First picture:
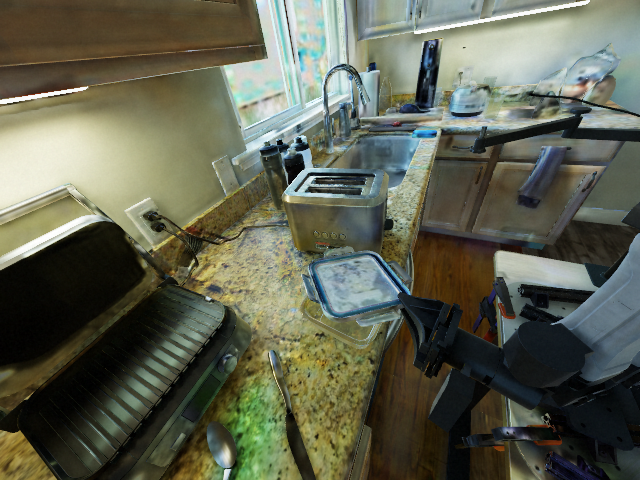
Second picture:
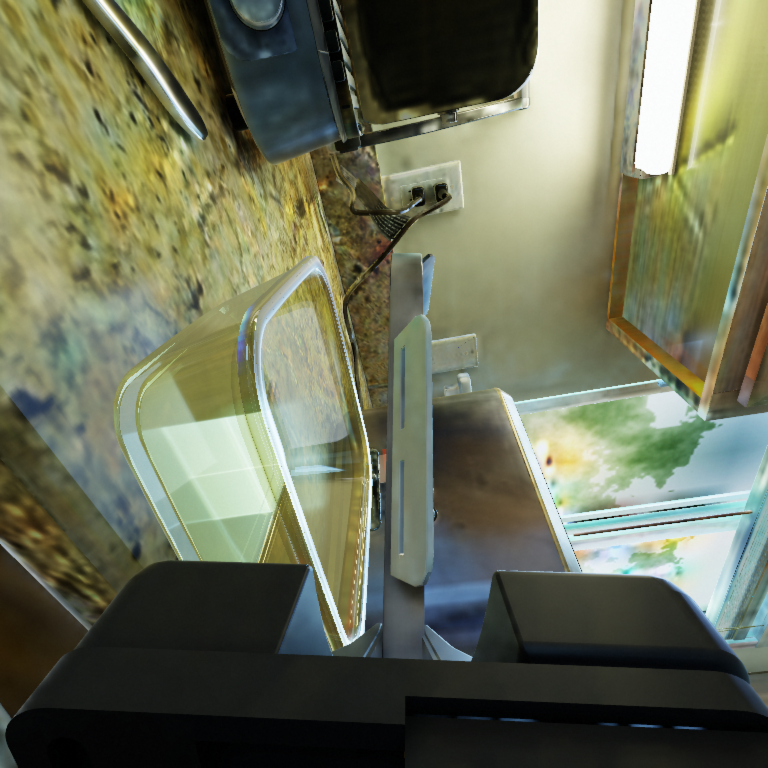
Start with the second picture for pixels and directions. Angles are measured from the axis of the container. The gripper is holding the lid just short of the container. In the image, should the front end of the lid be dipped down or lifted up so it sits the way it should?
down
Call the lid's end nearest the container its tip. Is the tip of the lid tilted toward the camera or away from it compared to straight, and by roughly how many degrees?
Toward the camera, 4°
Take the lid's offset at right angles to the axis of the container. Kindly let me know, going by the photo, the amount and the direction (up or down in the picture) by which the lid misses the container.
Down, 25 mm
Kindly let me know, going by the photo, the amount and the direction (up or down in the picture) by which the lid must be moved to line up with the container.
Up, 25 mm
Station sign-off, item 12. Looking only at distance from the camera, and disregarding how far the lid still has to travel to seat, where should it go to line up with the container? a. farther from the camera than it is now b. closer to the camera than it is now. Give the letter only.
b
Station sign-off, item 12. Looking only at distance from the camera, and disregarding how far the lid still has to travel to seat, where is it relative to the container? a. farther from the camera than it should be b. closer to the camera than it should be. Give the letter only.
a
